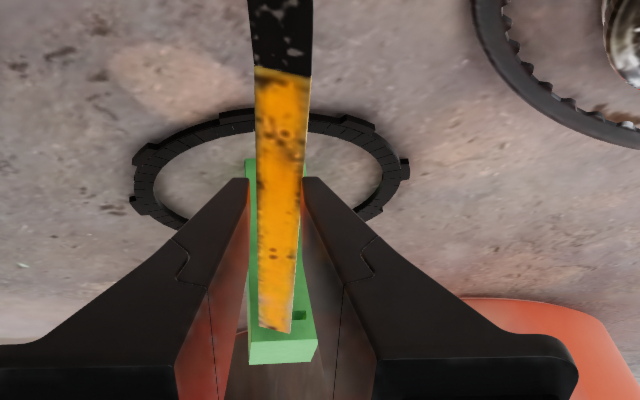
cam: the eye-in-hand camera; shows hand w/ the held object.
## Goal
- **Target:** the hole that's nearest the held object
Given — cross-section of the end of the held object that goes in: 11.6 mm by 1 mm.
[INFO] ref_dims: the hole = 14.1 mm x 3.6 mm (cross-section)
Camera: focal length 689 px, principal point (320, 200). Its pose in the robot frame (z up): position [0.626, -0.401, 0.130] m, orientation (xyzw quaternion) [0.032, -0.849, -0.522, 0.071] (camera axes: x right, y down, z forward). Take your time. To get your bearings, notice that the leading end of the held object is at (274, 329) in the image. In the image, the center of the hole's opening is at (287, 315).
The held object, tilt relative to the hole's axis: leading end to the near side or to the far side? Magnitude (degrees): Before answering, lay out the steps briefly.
If it were straight, the held object would be seen about 17° from end-on
It's seen about 21° from end-on
Its rear end leans 21 - 17 = 4° to the far side, so its leading end points to the near side
Answer: near side, 4°
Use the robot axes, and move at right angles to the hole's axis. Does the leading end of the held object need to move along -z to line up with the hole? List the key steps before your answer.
Move right ≈ 3.5 mm, along [-0.96, -0.01, 0.27]
Move to the far side ≈ 8.3 mm, along [-0.27, 0.00, -0.96]
z: 3.5 × 0.27 + 8.3 × -0.96 = -7.0 mm
Answer: yes
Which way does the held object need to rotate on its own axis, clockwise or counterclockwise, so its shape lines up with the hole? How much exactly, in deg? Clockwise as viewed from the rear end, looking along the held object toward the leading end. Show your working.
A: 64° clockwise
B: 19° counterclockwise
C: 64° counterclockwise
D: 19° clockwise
Across its leading end, its midline runs from (259, 325) to (290, 333)
Matched to the hole, that would run from (258, 330) to (290, 328)
So it's rolled about 19° clockwise
Answer: B
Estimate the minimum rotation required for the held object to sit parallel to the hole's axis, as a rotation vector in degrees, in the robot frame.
[-4, 0, -3]
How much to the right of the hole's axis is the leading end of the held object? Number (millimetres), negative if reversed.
-3.5
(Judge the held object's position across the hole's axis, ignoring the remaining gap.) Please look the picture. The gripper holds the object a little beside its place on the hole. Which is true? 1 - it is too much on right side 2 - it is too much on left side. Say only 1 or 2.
2
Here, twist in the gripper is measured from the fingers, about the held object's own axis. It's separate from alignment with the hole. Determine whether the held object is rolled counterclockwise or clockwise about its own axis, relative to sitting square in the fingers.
clockwise
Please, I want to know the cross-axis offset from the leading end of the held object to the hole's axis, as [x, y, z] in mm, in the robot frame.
[-5.6, -0.1, -7.0]
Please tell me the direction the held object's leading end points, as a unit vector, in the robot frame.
[-0.06, 1.00, 0.08]
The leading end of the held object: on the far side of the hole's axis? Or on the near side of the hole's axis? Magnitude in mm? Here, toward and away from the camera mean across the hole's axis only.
near side, 8.3 mm
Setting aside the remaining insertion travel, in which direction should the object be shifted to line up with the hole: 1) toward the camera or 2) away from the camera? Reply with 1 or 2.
2
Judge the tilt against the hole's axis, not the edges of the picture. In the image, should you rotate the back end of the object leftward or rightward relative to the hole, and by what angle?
Rightward, 4°
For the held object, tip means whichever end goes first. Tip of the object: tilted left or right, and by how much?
Right by 4°
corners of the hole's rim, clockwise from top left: (267, 311), (306, 310), (306, 319), (268, 321)
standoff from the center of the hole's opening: 7.7 mm
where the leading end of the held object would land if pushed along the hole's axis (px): (273, 335)
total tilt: 5°
